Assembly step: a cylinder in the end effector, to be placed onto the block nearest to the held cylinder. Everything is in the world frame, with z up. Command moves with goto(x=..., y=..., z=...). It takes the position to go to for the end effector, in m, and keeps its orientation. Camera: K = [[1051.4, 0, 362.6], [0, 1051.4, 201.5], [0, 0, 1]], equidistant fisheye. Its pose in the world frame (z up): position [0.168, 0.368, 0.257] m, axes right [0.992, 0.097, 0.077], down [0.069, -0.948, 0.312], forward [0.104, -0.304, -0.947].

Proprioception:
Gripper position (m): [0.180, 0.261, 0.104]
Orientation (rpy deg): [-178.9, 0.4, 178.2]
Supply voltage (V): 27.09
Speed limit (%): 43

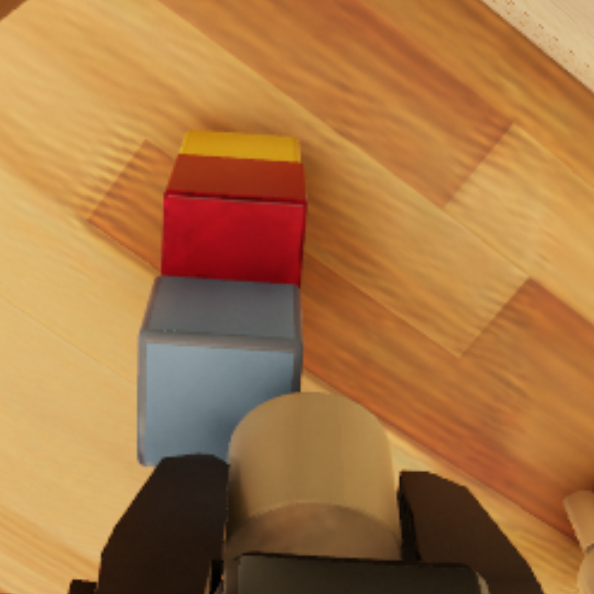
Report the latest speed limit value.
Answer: 43%
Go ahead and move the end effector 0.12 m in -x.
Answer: goto(x=0.060, y=0.261, z=0.104)
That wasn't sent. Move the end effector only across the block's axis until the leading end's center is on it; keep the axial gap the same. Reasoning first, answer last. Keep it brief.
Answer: Now at [0.180, 0.261, 0.104]
Move by [-0.017, 0.004, 0.000]
x: 0.180 - 0.017 = 0.163
y: 0.261 + 0.004 = 0.265
z: 0.104 + 0.000 = 0.104
Answer: goto(x=0.163, y=0.265, z=0.104)
